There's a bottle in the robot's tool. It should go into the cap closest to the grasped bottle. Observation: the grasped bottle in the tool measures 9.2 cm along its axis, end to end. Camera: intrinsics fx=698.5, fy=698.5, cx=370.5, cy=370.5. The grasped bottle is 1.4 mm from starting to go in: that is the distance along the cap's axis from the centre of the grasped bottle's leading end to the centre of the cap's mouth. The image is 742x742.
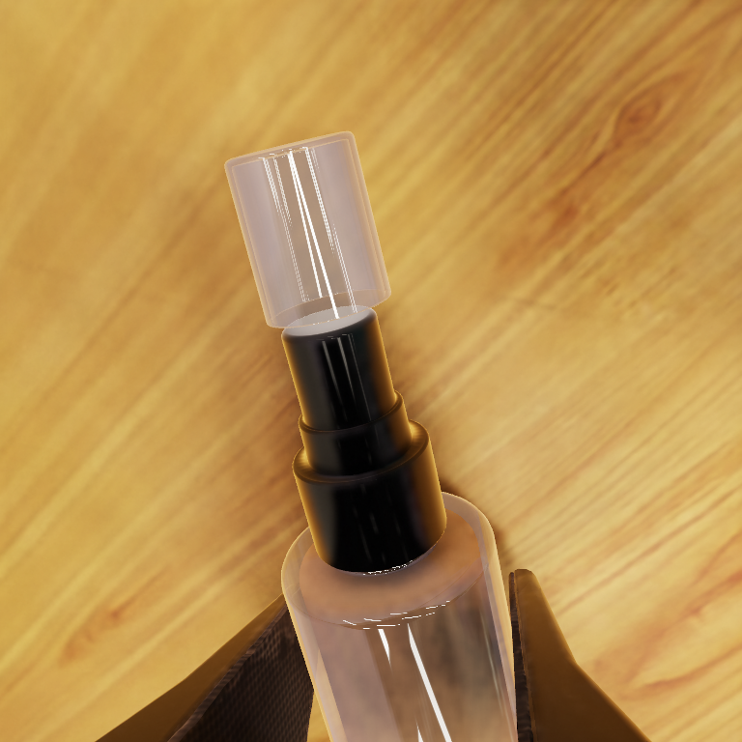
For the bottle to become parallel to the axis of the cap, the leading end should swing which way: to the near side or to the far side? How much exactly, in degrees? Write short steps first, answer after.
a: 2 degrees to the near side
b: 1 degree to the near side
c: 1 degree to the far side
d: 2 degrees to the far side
Leading end at [327, 320]
50 mm back along its center line: [396, 590]
If it were straight, that would be at [398, 596]
The difference has a component of 6.0 px to the far side
At about 3.5 px/mm, that's 6.0 / 3.5 = 1.7 mm
Its back end leans asin(1.7 / 50) = 2° that way, so its leading end points to the near side
Answer: d

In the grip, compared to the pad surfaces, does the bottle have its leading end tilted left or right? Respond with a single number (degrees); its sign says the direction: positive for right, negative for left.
-1

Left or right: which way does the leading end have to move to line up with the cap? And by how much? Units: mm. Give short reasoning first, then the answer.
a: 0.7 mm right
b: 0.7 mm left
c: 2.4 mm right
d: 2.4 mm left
Leading end at [327, 320], cap at [329, 307]
Gap along the axis ≈ 1.4 mm
Pushed straight in, it lands at [325, 310]
Its miss has a component of 4.6 px left
Scale that way ≈ 6.64 px/mm
Offset = 4.6 / 6.64 = 0.7 mm
Answer: a

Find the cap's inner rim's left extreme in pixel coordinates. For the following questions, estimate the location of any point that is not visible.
[272, 321]

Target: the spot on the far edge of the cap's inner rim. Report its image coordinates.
[326, 296]

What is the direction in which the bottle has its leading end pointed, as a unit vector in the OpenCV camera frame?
[-0.22, -0.92, -0.33]

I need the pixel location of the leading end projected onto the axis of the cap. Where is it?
[331, 316]
